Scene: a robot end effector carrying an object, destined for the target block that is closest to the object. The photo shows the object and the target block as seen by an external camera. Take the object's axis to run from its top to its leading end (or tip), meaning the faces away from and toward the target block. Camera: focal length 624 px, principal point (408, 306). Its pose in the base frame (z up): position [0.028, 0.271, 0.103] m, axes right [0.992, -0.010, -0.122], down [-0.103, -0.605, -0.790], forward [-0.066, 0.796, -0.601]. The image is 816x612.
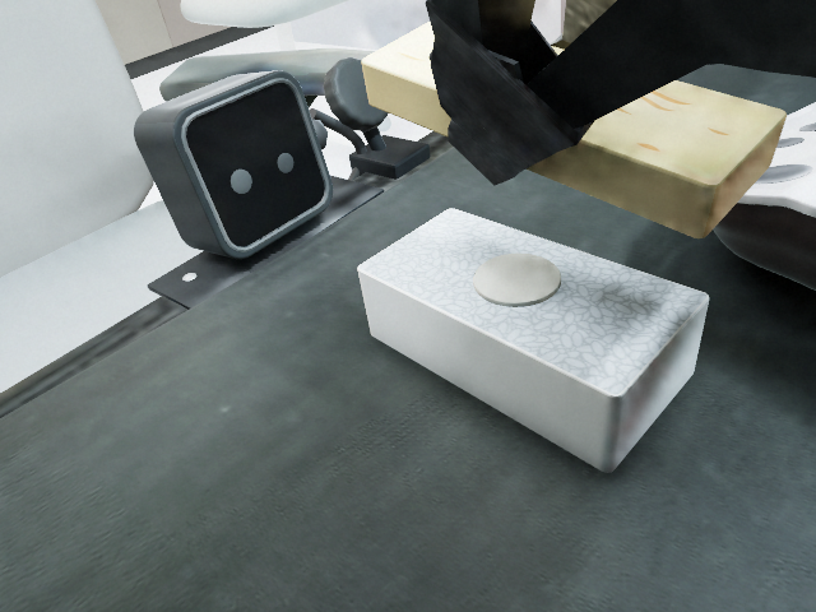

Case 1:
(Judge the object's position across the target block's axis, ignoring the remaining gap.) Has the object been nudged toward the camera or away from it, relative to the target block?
Away from it
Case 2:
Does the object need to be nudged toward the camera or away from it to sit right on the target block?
Toward it
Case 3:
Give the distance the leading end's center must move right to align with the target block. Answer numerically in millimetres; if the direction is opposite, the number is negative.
-6.0
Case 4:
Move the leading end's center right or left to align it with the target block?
left
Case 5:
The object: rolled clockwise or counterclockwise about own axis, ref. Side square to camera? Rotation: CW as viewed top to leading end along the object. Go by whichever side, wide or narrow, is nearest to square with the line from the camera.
clockwise
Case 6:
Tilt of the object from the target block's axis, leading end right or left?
left
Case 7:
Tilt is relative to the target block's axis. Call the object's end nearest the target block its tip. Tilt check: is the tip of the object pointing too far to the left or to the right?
left
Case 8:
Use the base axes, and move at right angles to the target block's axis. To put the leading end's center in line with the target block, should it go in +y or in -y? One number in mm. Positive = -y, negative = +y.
4.4
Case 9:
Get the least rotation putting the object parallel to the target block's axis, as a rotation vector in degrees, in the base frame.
[-9, -1, 0]
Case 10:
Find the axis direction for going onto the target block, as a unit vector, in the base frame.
[0.00, 0.00, -1.00]
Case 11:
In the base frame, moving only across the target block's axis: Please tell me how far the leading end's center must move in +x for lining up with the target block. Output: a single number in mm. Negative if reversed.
-6.8
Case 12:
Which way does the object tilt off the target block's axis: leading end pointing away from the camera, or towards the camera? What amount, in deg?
away, 9°
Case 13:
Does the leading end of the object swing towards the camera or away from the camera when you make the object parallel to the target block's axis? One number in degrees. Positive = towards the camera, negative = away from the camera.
9
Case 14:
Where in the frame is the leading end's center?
(545, 133)
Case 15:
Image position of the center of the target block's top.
(516, 276)
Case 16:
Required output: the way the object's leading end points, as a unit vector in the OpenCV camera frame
[0.11, 0.68, 0.72]
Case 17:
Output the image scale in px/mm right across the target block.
4.6
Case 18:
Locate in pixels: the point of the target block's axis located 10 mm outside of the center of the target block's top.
(515, 237)
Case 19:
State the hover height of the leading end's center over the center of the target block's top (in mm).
30.0 mm
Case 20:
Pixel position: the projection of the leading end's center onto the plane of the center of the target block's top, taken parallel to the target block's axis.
(544, 261)
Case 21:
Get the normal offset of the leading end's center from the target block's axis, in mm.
8.1 mm
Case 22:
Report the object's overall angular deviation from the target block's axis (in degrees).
9°
